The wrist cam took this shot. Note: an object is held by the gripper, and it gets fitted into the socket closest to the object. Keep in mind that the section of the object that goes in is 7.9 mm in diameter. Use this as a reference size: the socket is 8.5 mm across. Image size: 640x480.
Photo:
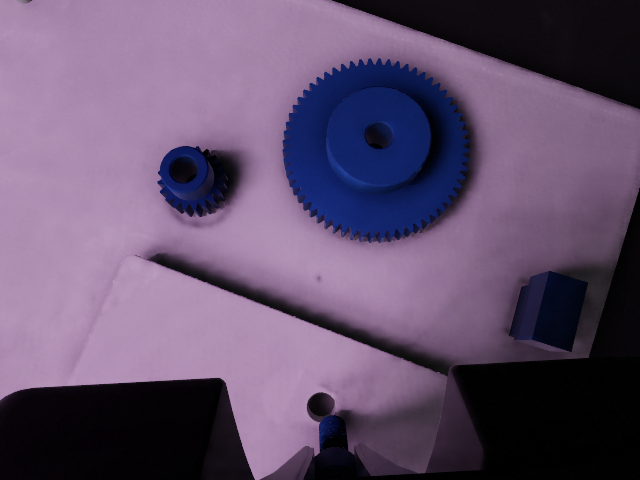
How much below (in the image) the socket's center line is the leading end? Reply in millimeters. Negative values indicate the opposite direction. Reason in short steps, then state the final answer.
Leading end at (332, 426), socket at (321, 407)
Gap along the axis ≈ 5.0 mm
Pushed straight in, it lands at (332, 423)
Its miss has a component of 16.7 px toward the bottom of the picture
Scale that way ≈ 3.42 px/mm
Offset = 16.7 / 3.42 = 4.9 mm
Answer: +4.9

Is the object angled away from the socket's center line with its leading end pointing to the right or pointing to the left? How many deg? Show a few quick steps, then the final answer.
Leading end at (332, 426)
20 mm back along its center line: (335, 467)
If it were straight, that would be at (334, 437)
The difference has a component of 0.9 px to the right
At about 3.84 px/mm, that's 0.9 / 3.84 = 0.2 mm
Its tail end leans asin(0.2 / 20) = 1° that way, so its leading end points to the left
Answer: 1° left

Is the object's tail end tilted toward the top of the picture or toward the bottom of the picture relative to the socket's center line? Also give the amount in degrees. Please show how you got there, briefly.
Leading end at (332, 426)
20 mm back along its center line: (335, 467)
If it were straight, that would be at (334, 437)
The difference has a component of 31.8 px toward the bottom of the picture
At about 4.01 px/mm, that's 31.8 / 4.01 = 7.9 mm
Its tail end leans asin(7.9 / 20) = 23° that way, so its leading end points toward the top of the picture
Answer: 23° down

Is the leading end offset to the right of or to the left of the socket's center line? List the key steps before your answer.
Leading end at (332, 426), socket at (321, 407)
Gap along the axis ≈ 5.0 mm
Pushed straight in, it lands at (332, 423)
Its miss has a component of 10.4 px to the right
Scale that way ≈ 3.3 px/mm
Offset = 10.4 / 3.3 = 3.2 mm
Answer: Right

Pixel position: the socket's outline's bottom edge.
(321, 422)

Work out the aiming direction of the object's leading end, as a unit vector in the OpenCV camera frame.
[-0.01, -0.24, 0.97]

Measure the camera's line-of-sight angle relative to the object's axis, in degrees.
31

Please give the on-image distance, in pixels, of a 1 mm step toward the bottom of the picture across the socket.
3.4

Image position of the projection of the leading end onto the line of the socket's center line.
(321, 408)
